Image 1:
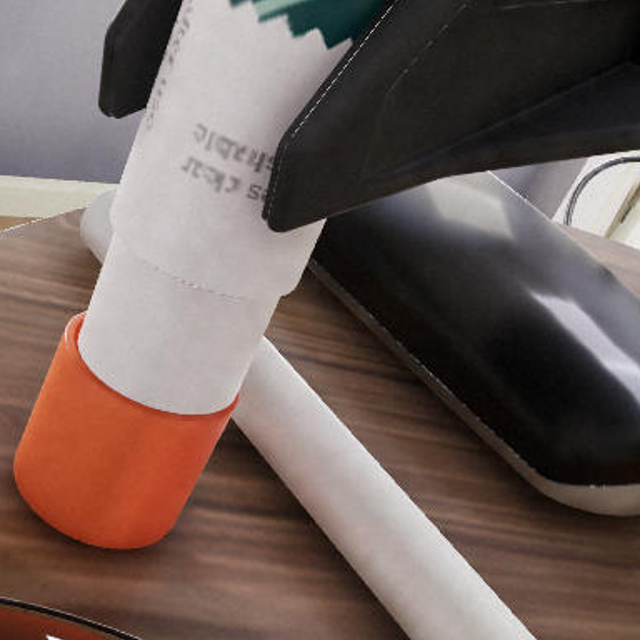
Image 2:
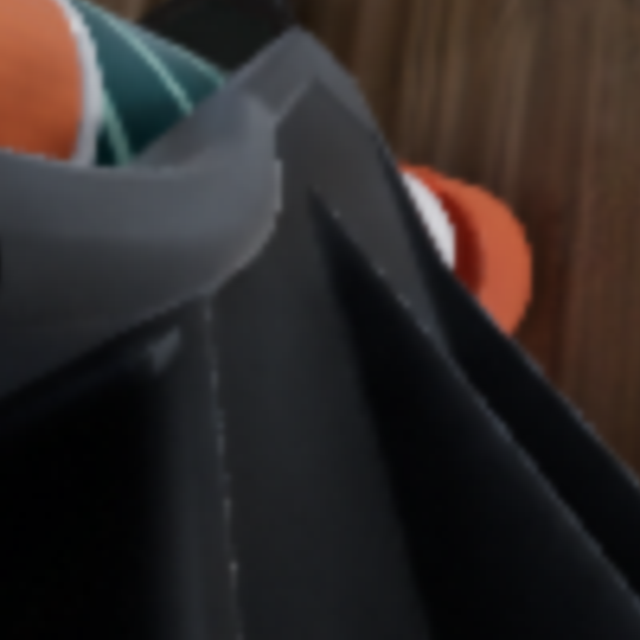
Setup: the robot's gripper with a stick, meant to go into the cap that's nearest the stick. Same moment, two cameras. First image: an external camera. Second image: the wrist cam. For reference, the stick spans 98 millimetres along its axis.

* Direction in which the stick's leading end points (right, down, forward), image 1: [-0.34, 0.82, 0.46]
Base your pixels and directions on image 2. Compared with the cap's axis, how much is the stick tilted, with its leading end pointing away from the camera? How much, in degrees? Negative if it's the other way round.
1.0
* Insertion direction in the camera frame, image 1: [-0.39, 0.80, 0.45]
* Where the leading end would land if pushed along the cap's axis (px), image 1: (154, 371)
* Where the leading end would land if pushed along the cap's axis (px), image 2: (377, 257)
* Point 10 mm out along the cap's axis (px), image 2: (364, 261)
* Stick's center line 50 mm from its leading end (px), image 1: (291, 25)
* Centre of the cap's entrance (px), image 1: (154, 360)
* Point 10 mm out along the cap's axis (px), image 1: (180, 303)
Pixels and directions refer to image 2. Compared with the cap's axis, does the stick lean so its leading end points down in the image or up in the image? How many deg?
Down, 2.8°
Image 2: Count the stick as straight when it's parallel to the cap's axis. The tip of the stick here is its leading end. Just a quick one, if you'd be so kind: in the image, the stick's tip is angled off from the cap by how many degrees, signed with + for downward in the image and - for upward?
+2.8°
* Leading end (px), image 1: (159, 362)
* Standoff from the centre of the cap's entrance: 1.6 mm
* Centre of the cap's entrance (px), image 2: (394, 264)
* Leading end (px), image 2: (372, 256)
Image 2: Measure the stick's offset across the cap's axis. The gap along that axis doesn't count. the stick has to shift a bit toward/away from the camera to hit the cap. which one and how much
toward, 2.6 mm
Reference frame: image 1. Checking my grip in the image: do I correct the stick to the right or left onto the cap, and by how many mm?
Left, 0.7 mm
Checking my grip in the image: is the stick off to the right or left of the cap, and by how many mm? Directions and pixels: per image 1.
Right, 0.7 mm
